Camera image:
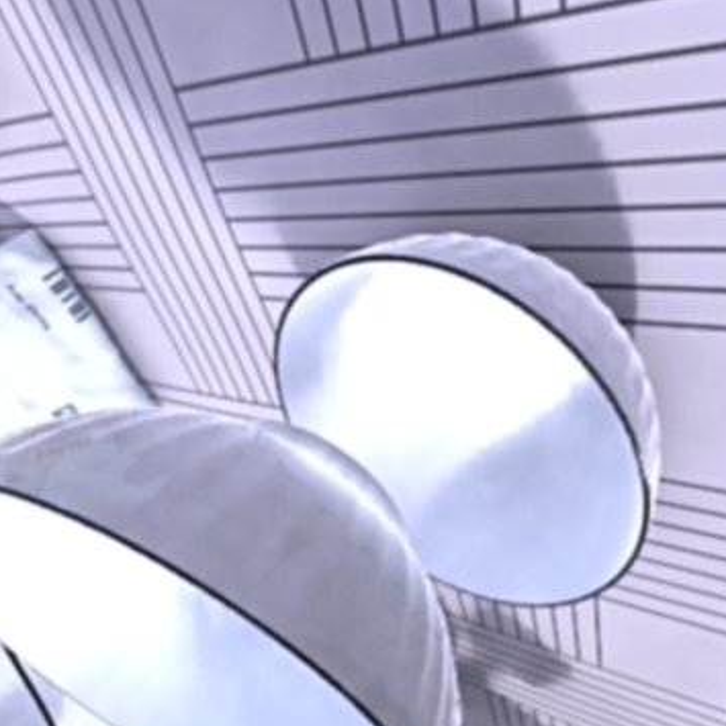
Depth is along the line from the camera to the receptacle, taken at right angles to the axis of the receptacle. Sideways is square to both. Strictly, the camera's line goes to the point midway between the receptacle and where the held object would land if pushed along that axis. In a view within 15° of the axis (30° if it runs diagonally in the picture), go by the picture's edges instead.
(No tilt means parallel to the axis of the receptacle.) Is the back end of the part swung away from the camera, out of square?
No

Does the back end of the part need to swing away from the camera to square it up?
Yes

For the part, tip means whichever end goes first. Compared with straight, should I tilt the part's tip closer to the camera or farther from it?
Closer to the camera.

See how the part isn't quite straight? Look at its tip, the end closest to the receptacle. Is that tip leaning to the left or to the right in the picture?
Left

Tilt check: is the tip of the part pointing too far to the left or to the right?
left

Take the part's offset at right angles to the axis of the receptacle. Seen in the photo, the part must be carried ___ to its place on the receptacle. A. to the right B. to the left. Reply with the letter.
A

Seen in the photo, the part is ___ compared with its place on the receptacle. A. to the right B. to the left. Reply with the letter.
B

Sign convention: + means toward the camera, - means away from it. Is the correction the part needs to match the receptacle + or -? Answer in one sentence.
The correction is -.

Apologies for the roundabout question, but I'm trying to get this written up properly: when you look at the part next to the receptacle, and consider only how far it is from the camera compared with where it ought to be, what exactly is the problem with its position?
It's too close to the camera

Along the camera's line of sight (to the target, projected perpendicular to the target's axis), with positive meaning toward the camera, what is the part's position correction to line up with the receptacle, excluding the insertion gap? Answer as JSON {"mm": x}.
{"mm": -5.0}
